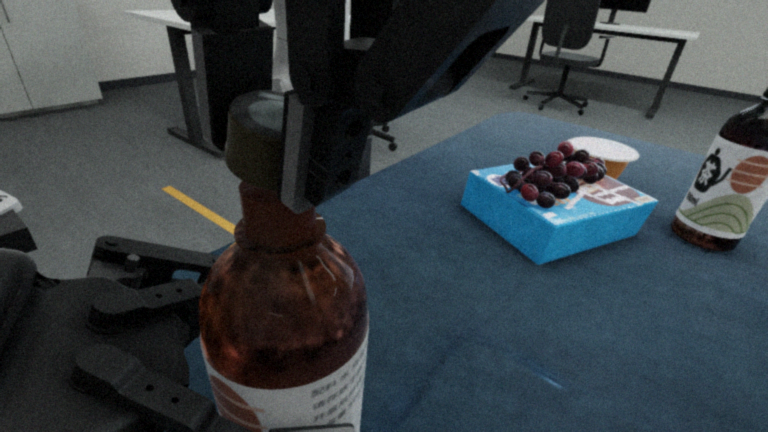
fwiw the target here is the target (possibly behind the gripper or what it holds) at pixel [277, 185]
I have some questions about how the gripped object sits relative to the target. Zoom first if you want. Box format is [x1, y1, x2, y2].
[210, 50, 390, 230]
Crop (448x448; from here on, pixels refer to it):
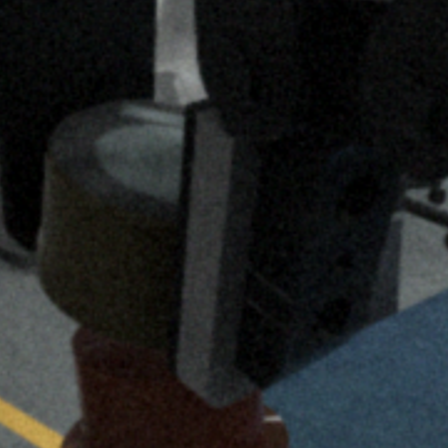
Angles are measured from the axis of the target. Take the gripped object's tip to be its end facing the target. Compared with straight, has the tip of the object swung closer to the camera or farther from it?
farther
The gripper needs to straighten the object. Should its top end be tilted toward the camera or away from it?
away
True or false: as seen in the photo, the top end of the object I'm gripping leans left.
False
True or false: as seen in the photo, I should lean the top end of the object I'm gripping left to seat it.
True
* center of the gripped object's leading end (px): [162, 277]
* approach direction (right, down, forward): [-0.06, 0.85, 0.52]
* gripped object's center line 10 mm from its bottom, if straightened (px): [156, 203]
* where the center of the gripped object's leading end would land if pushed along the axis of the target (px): [167, 335]
